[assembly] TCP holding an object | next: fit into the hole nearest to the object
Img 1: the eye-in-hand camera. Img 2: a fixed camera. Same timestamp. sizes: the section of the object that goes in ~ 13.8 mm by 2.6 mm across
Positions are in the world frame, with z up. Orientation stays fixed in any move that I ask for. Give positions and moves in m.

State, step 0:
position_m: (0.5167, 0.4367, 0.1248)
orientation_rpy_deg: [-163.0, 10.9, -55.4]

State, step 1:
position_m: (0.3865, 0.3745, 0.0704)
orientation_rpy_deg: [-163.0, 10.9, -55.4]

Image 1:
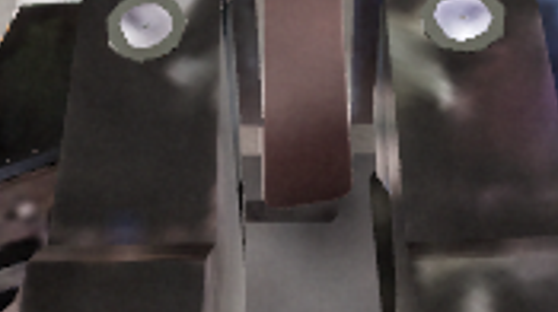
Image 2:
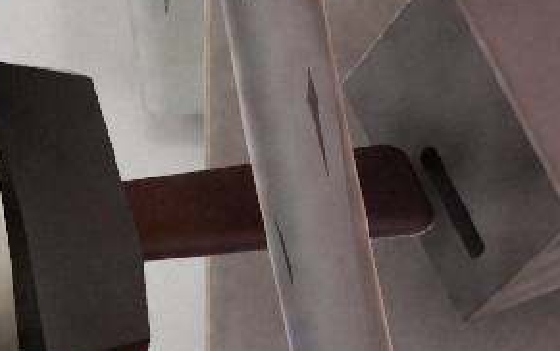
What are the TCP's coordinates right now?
(0.3865, 0.3745, 0.0704)

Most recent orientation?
[-163.0, 10.9, -55.4]
